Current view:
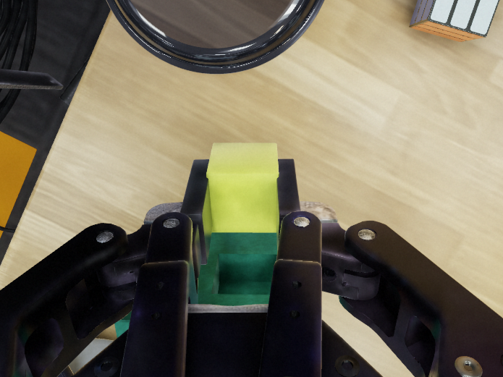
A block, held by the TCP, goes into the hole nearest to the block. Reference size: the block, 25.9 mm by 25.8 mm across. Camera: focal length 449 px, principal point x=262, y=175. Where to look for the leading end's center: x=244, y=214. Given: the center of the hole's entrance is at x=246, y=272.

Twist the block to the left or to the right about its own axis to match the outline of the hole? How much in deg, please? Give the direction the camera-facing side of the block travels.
left, 1°

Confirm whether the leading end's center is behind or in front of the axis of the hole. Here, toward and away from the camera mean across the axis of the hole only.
behind

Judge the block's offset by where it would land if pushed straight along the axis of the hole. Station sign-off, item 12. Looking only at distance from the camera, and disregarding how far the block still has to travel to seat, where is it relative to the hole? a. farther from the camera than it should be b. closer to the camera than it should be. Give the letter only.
a

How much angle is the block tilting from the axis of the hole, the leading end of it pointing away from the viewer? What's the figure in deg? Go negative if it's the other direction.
3

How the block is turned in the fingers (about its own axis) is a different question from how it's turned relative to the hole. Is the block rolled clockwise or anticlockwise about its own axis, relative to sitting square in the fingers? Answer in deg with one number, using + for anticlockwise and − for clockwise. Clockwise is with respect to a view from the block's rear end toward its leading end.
0
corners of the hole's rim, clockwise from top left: x=218, y=253, x=277, y=254, x=278, y=295, x=211, y=293
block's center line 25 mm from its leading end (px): x=243, y=159
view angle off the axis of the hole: 51°
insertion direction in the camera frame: [0.00, 0.90, 0.44]
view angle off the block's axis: 56°
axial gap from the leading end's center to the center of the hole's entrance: 26.0 mm
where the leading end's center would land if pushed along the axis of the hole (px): x=245, y=265
